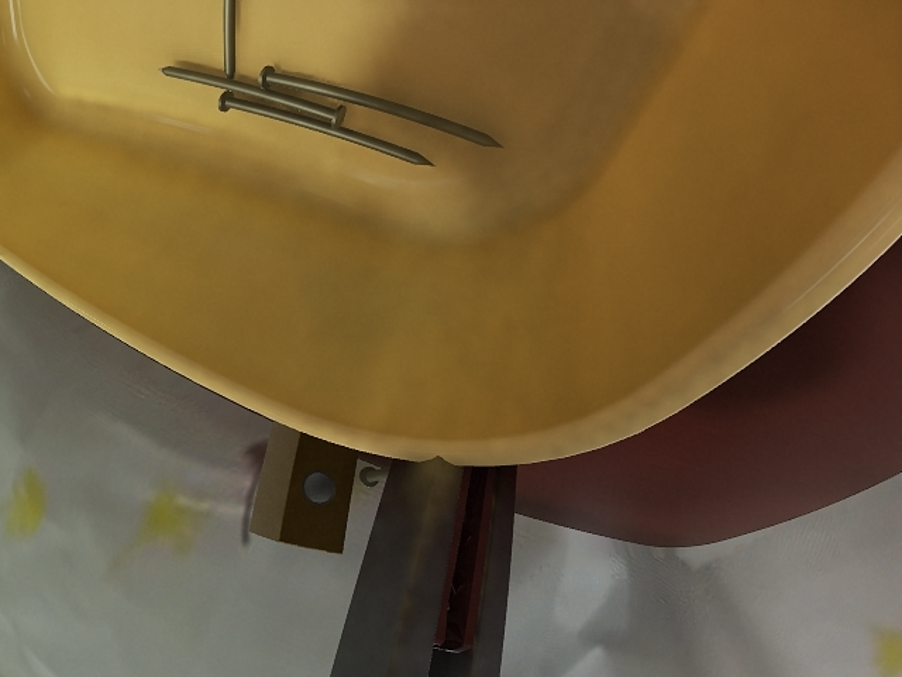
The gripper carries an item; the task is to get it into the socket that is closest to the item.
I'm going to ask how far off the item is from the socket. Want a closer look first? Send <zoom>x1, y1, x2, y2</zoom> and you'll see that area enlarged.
<zoom>240, 390, 390, 540</zoom>
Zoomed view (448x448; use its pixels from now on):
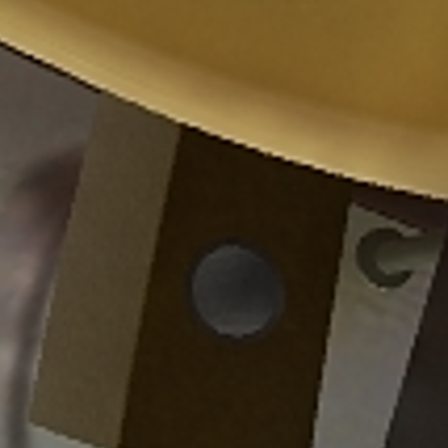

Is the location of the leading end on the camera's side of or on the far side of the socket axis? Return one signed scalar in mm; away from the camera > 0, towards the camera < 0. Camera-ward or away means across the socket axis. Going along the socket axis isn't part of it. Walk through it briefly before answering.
Leading end at [382, 259], socket at [235, 291]
Gap along the axis ≈ 16.2 mm
Pushed straight in, it lands at [316, 270]
Its miss has a component of 84.2 px away from the camera
Scale that way ≈ 8.72 px/mm
Offset = 84.2 / 8.72 = 9.7 mm
Answer: +9.7

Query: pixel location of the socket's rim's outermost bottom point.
[243, 335]

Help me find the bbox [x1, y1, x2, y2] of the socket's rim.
[192, 246, 277, 336]

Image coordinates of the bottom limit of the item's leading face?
[389, 289]

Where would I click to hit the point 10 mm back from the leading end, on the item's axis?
[431, 248]

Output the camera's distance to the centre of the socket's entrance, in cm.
12.9 cm

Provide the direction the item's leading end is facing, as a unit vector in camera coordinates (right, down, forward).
[-0.60, 0.38, 0.71]

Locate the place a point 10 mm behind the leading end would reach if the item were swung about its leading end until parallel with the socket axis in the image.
[432, 249]

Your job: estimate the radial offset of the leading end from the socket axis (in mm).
9.7 mm
